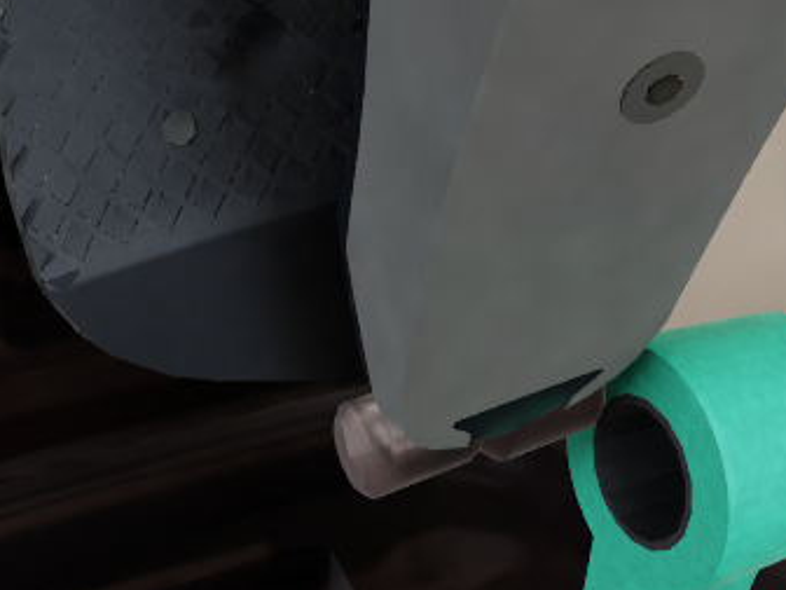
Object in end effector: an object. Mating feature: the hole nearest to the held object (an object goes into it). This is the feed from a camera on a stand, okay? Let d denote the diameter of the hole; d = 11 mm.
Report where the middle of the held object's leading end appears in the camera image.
(580, 372)
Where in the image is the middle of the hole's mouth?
(639, 473)
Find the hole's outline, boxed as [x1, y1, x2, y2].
[598, 404, 685, 541]
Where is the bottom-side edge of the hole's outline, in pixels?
(658, 543)
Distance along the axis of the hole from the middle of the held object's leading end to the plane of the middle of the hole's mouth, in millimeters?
0.8 mm
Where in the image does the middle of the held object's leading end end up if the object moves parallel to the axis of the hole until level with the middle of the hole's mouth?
(589, 370)
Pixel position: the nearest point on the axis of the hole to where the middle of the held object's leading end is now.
(631, 476)
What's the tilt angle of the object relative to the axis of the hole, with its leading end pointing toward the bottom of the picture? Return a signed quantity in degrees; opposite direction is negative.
-5
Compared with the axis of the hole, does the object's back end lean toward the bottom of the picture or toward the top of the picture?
Down
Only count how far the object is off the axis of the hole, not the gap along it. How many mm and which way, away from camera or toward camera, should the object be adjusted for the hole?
3.3 mm toward the camera.
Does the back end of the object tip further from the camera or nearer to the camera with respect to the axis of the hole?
Further
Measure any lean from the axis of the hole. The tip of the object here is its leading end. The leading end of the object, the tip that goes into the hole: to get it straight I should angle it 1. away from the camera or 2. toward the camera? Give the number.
1
